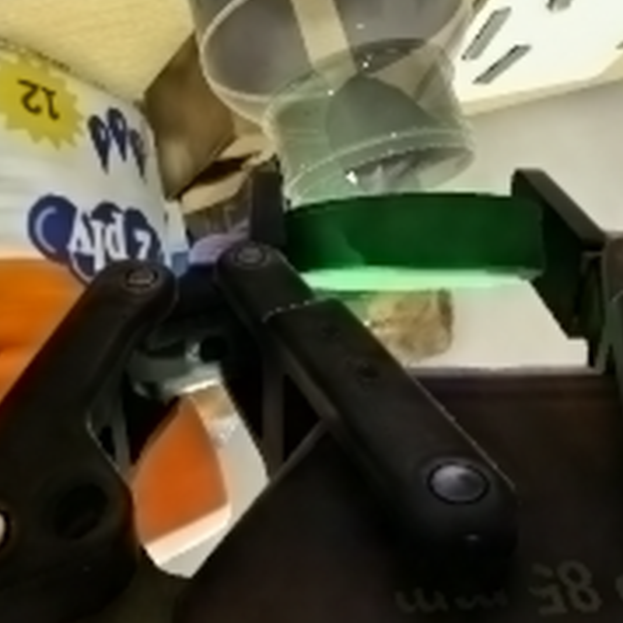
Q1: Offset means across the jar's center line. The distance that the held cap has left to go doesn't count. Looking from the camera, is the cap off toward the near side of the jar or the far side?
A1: Near side
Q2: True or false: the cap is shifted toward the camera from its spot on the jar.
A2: True
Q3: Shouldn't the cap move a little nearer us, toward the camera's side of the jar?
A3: No
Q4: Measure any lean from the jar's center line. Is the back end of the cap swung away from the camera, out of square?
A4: Yes
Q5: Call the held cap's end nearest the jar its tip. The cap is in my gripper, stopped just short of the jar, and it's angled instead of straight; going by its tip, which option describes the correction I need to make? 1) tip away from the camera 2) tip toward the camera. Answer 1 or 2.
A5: 1
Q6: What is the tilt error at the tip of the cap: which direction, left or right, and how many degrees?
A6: Right, 14°
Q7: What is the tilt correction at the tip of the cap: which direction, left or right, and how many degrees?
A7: Left, 14°
